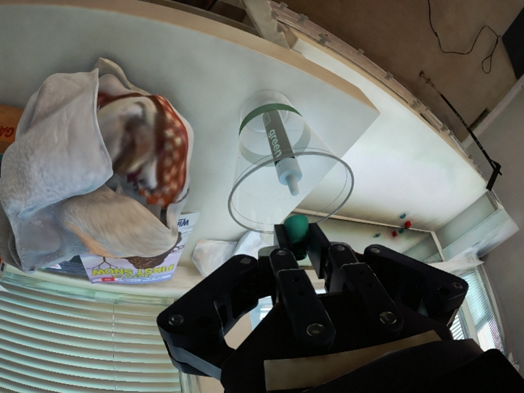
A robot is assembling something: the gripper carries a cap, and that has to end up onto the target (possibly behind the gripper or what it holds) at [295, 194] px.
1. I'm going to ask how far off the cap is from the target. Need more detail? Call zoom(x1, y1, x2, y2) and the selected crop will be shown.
zoom(260, 170, 360, 270)
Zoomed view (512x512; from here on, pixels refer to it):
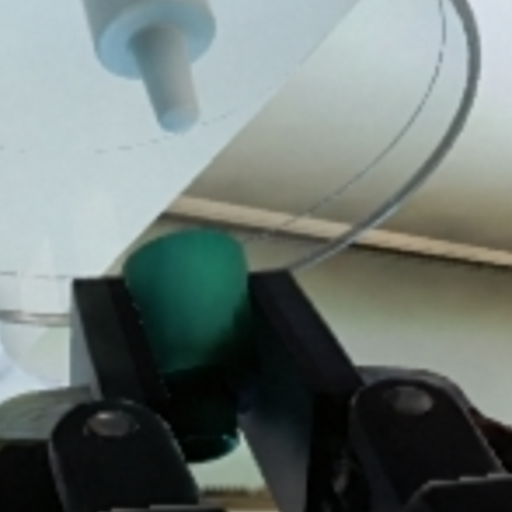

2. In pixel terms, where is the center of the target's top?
(182, 127)

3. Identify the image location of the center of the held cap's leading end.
(182, 261)

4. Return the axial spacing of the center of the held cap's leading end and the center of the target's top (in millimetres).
14.7 mm

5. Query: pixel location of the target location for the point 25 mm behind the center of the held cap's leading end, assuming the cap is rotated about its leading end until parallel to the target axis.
(227, 428)

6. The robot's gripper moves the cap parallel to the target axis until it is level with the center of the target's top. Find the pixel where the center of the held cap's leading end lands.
(157, 174)

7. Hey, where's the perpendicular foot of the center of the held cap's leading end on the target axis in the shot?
(209, 216)

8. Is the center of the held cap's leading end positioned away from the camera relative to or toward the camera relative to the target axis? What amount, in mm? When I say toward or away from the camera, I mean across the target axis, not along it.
away, 9.3 mm

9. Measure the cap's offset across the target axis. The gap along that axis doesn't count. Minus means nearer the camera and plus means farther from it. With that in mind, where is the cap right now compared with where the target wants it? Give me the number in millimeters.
+9.3 mm

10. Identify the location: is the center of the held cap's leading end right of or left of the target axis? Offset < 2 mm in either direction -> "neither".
left

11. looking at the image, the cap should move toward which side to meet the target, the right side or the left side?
the right side

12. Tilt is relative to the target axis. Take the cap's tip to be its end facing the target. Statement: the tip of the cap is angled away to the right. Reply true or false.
true

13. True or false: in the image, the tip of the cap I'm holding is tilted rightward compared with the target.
True
